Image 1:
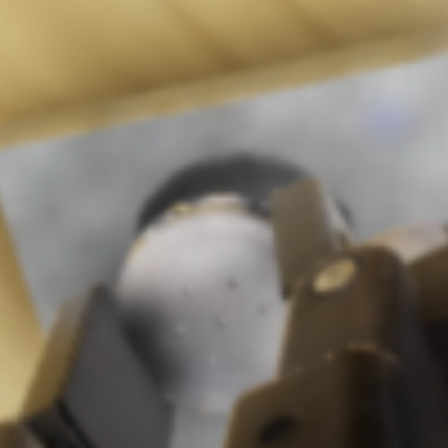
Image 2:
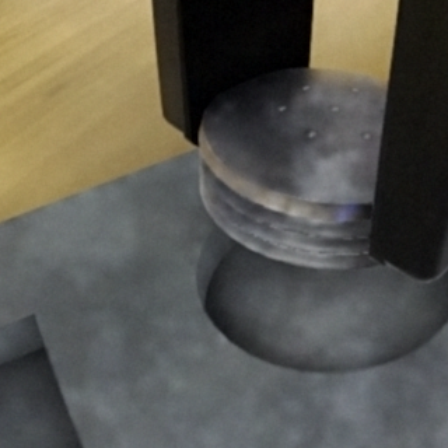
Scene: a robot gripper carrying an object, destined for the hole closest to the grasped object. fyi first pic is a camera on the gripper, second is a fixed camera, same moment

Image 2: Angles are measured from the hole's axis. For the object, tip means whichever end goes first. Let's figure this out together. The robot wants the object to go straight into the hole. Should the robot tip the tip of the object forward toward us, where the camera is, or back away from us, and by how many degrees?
Back away from us, 2 degrees.
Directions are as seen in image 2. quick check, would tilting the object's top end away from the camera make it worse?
yes
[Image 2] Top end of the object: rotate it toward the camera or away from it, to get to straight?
Toward
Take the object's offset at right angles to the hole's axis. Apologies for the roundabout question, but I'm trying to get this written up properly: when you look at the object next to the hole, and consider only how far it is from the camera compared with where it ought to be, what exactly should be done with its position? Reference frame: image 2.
Move it closer to the camera
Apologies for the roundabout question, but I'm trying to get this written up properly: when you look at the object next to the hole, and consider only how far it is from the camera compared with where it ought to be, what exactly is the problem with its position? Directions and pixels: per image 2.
It's too far from the camera
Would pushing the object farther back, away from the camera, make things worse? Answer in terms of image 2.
Yes
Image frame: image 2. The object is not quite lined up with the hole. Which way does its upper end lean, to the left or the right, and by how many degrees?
To the right, 8°
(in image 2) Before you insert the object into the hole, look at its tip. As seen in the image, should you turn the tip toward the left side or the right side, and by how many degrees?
The right side, 8 degrees
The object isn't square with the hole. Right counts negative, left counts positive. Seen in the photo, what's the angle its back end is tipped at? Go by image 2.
-8°
